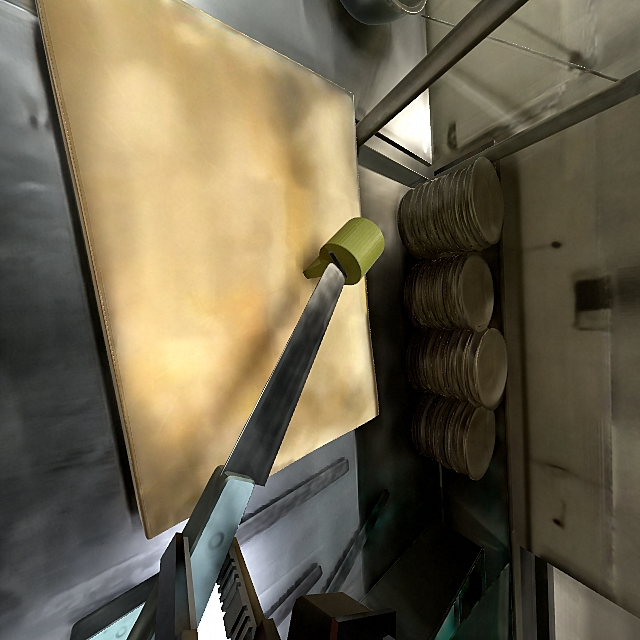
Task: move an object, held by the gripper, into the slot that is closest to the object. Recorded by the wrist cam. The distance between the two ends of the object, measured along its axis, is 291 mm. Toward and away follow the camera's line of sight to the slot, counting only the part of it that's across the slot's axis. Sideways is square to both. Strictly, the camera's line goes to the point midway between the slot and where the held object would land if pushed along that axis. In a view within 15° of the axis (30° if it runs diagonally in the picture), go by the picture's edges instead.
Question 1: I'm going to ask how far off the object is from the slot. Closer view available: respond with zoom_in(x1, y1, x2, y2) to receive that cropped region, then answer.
zoom_in(250, 200, 400, 350)
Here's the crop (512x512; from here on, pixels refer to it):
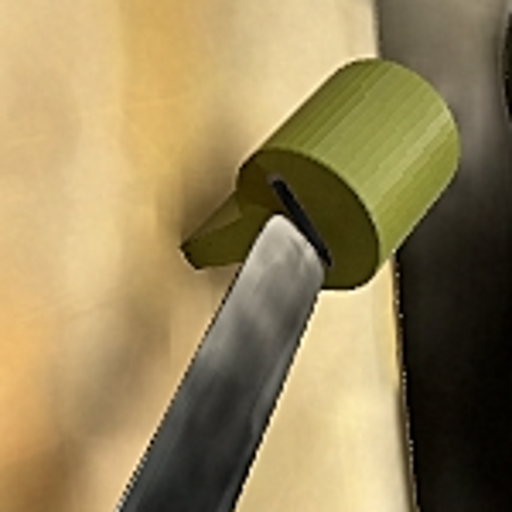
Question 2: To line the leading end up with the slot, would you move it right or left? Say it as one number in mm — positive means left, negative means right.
1
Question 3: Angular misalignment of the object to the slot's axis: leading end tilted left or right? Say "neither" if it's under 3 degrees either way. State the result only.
Left
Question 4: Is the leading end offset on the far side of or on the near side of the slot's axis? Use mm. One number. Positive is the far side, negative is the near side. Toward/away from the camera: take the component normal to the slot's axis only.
-8
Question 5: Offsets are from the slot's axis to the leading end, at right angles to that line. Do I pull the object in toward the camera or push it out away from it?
Push it out away from the camera, 8 mm.
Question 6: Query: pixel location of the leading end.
[301, 236]
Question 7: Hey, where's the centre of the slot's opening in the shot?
[304, 225]
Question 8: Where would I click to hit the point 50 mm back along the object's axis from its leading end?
[232, 391]
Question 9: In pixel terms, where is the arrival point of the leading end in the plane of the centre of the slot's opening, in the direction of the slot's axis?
[321, 214]
